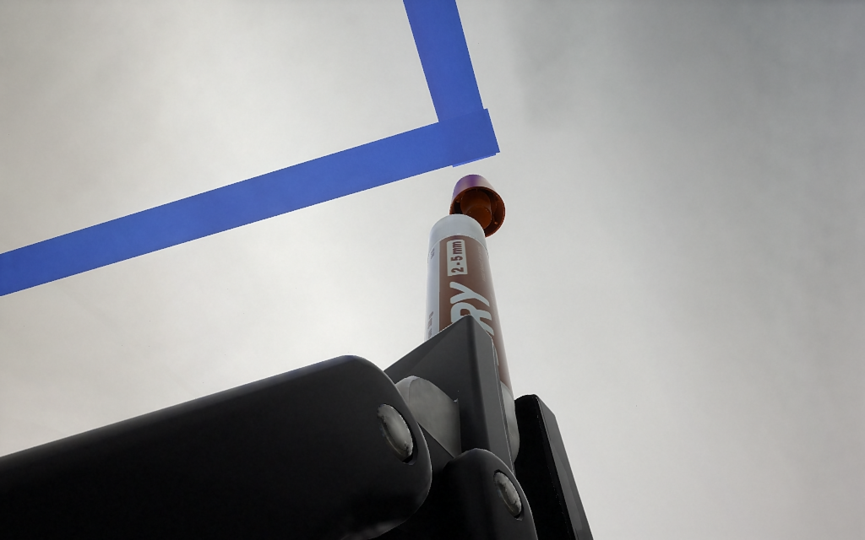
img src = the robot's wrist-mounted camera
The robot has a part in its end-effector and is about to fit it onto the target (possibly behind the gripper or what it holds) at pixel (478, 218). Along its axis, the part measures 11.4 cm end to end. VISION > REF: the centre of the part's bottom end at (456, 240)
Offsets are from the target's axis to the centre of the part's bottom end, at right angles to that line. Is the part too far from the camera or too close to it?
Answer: Too far from the camera, by 0.7 mm.
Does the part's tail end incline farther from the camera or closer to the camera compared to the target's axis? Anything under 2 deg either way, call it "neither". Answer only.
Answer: neither
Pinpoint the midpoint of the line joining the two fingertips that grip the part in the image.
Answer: (471, 393)
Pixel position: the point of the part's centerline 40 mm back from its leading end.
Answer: (460, 301)
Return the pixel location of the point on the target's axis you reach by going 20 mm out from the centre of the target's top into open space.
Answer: (484, 241)
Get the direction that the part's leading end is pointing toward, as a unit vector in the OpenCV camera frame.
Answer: [0.01, -0.44, 0.90]
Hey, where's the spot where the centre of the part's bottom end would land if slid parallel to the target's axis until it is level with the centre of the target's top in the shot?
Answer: (454, 225)
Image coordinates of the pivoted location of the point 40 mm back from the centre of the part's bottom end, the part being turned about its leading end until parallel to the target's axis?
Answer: (464, 300)
